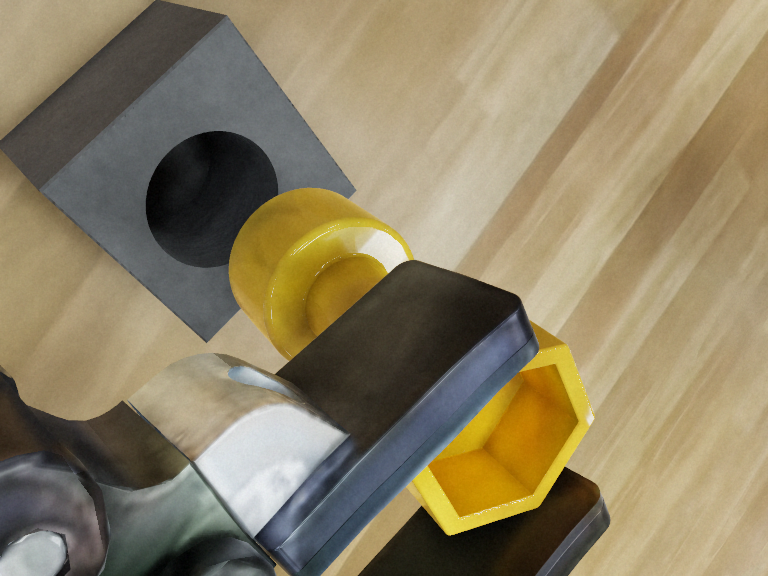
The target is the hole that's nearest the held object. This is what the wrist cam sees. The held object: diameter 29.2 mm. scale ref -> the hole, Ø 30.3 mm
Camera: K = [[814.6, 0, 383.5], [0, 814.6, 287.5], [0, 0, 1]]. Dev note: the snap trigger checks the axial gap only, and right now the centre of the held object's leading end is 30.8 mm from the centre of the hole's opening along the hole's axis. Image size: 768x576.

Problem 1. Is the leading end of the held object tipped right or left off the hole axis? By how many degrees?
right, 6 degrees
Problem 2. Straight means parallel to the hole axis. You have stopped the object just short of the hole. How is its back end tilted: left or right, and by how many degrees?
Left, 6°
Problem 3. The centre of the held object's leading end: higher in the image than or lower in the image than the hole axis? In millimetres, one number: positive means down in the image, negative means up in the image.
4
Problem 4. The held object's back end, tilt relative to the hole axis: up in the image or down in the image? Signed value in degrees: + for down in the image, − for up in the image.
0
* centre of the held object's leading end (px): [300, 259]
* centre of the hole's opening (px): [215, 201]
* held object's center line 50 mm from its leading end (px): [437, 381]
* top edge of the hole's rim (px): [209, 131]
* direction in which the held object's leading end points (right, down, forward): [-0.47, -0.37, 0.80]
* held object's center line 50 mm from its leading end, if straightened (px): [465, 370]
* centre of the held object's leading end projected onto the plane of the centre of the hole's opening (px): [233, 215]
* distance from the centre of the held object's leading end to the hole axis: 6 mm
